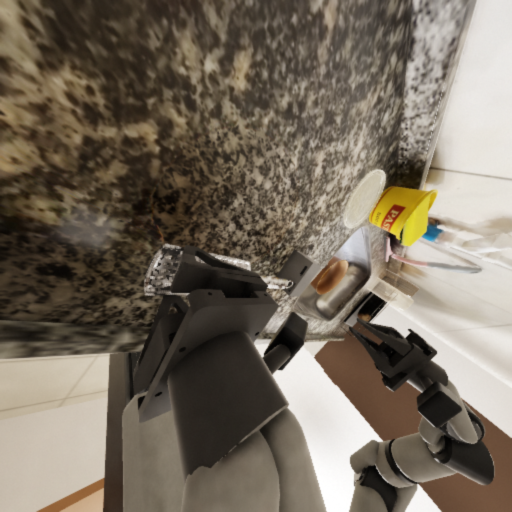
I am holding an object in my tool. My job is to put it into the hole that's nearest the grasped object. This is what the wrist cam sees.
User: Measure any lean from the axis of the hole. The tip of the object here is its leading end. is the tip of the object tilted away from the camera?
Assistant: no

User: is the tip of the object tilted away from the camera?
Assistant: no

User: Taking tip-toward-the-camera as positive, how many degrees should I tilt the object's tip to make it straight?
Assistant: -2 degrees

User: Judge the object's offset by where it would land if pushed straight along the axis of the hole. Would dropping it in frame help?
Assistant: Yes
